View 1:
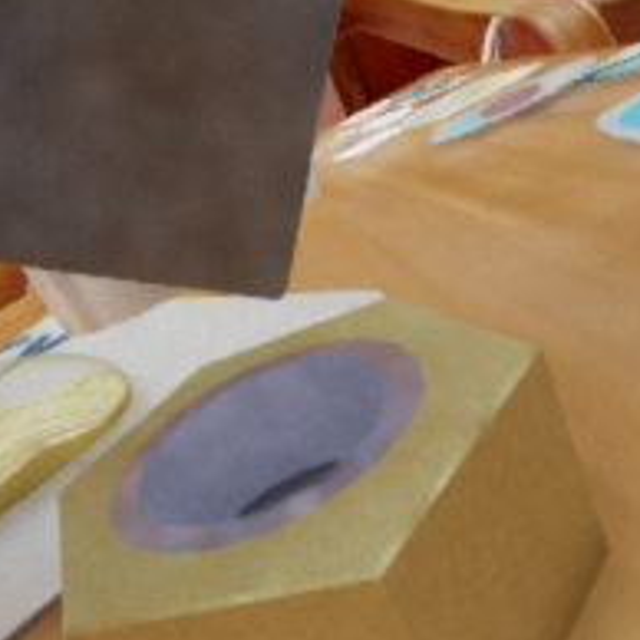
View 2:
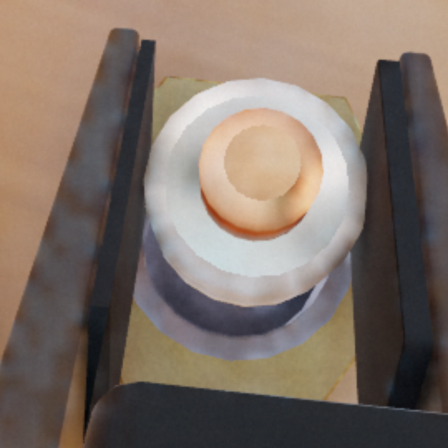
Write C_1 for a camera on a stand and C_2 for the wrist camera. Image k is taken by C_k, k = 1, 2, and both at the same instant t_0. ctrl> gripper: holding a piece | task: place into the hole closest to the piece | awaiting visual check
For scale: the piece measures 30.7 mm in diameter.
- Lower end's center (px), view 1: (188, 256)
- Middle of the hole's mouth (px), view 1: (256, 431)
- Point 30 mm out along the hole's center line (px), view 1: (131, 205)
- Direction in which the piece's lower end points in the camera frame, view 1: [0.49, 0.80, 0.35]
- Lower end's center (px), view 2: (251, 204)
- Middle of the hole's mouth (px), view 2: (237, 240)
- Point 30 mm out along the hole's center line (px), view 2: (249, 213)
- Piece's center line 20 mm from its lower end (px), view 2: (256, 183)
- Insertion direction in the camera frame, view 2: [0.03, 0.20, 0.98]
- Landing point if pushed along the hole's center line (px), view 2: (242, 225)
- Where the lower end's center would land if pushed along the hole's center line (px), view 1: (276, 421)

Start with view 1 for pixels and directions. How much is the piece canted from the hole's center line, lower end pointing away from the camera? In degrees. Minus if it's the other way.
-1

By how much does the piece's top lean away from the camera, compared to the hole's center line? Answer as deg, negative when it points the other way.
1

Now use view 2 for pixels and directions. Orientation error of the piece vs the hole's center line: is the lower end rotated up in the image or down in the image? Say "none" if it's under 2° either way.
none

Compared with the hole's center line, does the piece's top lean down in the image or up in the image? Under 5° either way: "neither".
neither
